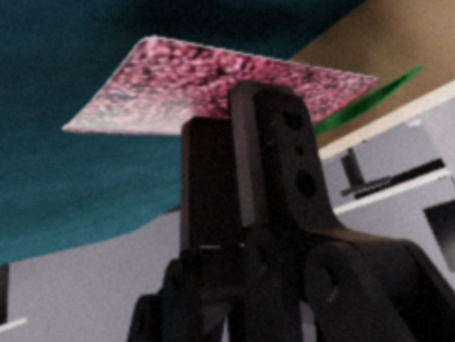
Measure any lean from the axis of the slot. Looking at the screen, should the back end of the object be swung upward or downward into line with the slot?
downward
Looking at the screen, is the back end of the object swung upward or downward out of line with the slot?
upward
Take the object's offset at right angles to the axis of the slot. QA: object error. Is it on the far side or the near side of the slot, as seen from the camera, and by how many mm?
Far side, 5 mm
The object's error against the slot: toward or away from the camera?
Away
